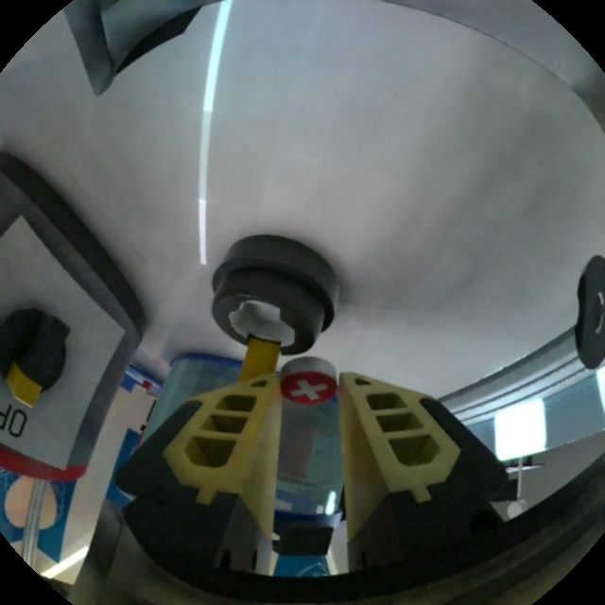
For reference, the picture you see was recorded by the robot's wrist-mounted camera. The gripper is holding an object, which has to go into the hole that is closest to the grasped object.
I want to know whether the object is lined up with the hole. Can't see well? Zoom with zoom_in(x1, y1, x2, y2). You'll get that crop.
zoom_in(200, 270, 470, 540)
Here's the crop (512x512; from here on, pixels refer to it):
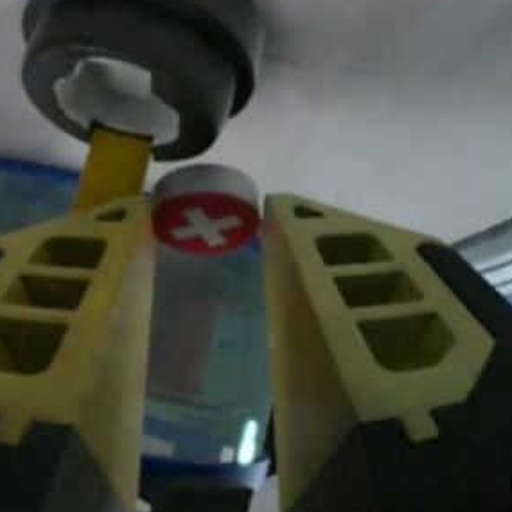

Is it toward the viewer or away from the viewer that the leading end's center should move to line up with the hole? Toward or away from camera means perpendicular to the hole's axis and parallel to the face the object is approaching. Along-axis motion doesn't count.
Toward

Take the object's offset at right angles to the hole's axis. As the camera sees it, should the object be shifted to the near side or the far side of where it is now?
the near side

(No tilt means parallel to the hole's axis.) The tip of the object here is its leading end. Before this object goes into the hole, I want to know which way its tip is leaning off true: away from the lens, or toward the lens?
Away from the lens

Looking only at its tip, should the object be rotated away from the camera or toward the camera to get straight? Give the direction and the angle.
Toward the camera, 16.8°

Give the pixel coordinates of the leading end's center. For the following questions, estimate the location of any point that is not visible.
x=205, y=195

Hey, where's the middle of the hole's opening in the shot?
x=114, y=108

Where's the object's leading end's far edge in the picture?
x=195, y=223

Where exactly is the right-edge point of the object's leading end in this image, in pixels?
x=255, y=202

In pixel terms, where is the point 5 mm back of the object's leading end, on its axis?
x=205, y=215

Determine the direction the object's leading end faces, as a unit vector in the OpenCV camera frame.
[0.00, -0.62, 0.78]

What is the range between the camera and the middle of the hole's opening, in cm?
9.8 cm

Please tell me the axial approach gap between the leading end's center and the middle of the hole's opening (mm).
8 mm

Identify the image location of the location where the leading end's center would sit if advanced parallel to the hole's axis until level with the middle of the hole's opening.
x=213, y=161
